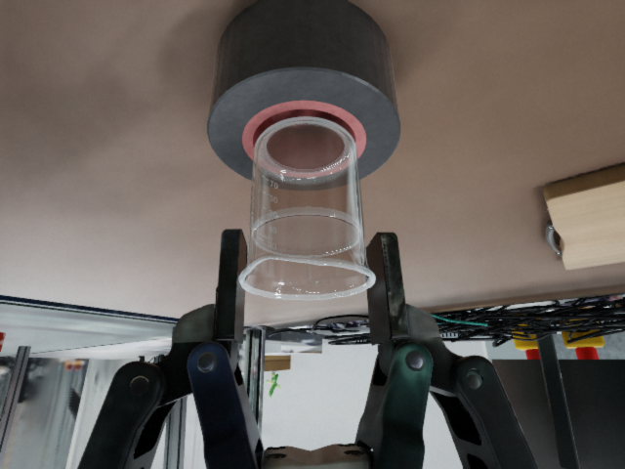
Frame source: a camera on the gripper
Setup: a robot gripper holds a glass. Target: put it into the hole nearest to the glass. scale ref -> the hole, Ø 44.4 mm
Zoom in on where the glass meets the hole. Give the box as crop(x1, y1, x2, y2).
crop(170, 10, 460, 300)
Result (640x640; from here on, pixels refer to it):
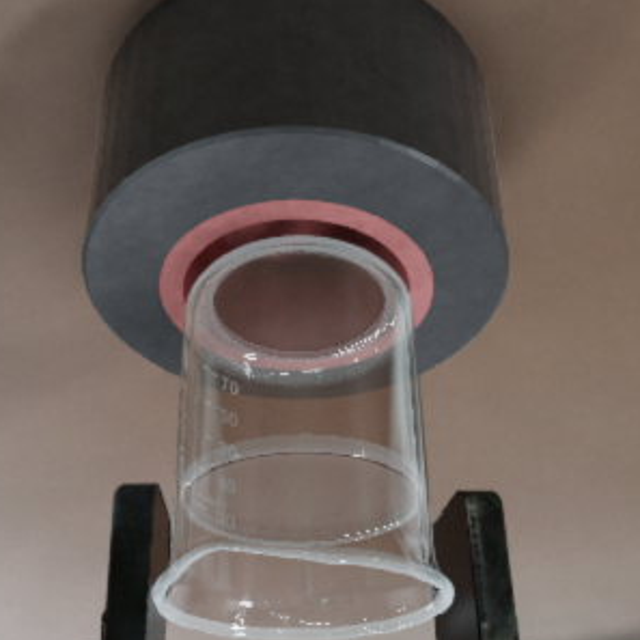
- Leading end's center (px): (299, 303)
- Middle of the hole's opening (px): (297, 299)
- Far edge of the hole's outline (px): (297, 360)
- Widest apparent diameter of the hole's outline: 227 px
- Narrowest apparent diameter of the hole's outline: 141 px
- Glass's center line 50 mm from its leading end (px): (302, 547)
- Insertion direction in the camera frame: [-0.01, -0.93, 0.38]
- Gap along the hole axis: 2.3 mm
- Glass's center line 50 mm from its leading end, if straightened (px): (300, 549)
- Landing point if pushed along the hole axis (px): (299, 293)

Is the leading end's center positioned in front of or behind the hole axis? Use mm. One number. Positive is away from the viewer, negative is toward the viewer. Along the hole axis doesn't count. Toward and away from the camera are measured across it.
-2.0

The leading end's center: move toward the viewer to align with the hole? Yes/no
No
